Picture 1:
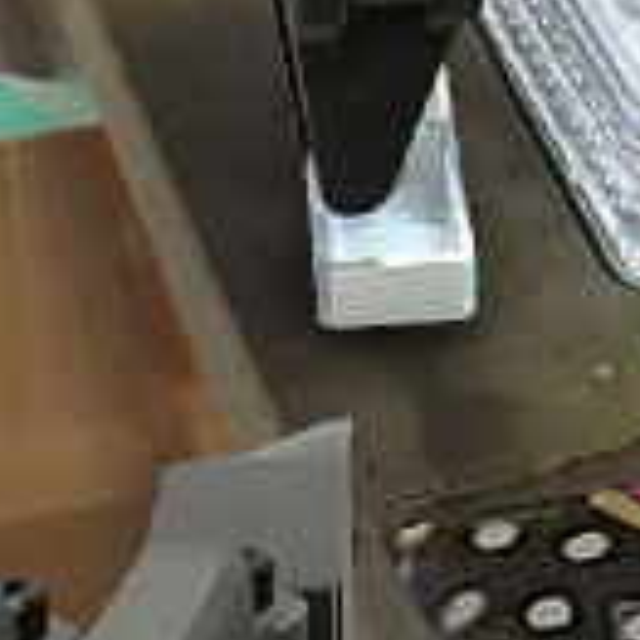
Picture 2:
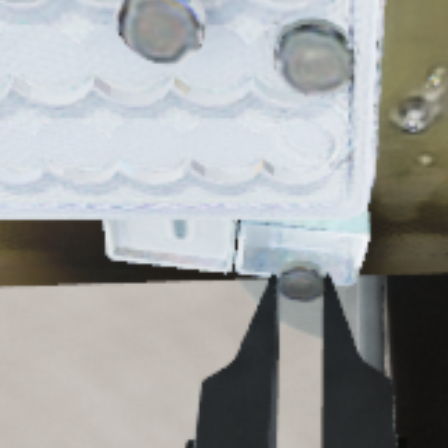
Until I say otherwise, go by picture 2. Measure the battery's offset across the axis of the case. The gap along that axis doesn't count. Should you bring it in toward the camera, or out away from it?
In toward the camera
